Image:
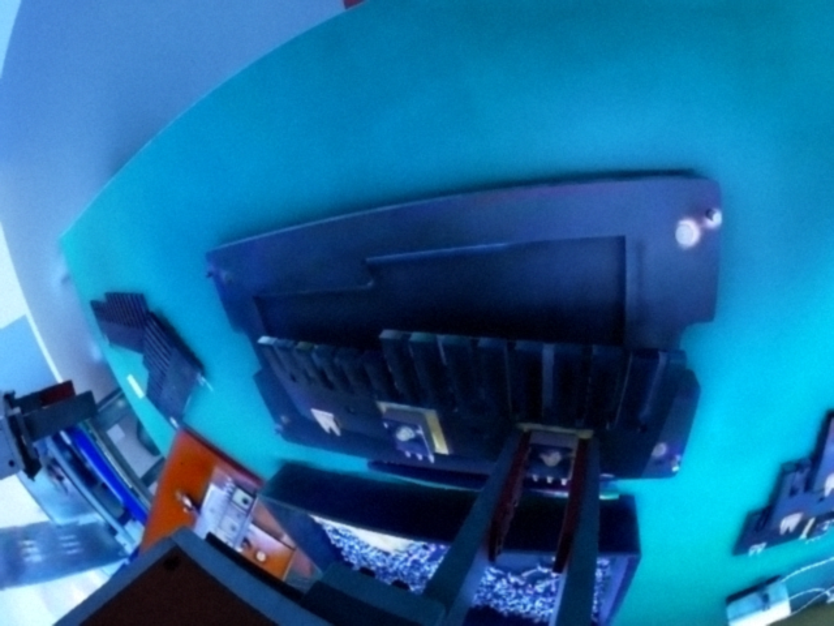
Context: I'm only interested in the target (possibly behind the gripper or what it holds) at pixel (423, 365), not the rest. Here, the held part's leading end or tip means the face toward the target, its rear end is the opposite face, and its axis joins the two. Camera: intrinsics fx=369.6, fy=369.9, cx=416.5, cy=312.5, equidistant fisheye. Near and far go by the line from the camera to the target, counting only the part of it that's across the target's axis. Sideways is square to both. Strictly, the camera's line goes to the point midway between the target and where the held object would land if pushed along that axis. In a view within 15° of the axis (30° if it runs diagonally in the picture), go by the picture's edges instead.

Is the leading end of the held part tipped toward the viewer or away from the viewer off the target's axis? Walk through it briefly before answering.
Leading end at (437, 402)
10 mm back along its center line: (427, 423)
If it were straight, that would be at (428, 420)
The difference has a component of 3.9 px away from the viewer
At about 1.99 px/mm, that's 3.9 / 1.99 = 2.0 mm
Its rear end leans asin(2.0 / 10) = 12° that way, so its leading end points toward the viewer
=> toward

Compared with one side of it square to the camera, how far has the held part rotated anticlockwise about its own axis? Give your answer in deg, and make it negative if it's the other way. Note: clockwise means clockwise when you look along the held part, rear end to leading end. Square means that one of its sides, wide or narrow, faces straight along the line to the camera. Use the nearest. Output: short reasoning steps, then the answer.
Across its leading end, its midline runs from (284, 374) to (659, 424)
Square to the camera, that would run from (262, 316) to (618, 475)
So it's rolled about 26° anticlockwise
=> 26

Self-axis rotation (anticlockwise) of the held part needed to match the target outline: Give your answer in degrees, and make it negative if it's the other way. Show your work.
Across its leading end, its midline runs from (284, 374) to (659, 424)
Matched to the target, that would run from (288, 380) to (662, 416)
So it's rolled about 3° clockwise
=> 3
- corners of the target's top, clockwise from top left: (203, 252), (721, 177), (676, 478), (283, 441)
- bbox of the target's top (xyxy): [203, 177, 721, 478]
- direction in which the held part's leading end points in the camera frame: [0.38, -0.59, 0.71]
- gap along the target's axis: 13.4 mm
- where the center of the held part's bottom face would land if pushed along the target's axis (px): (448, 380)
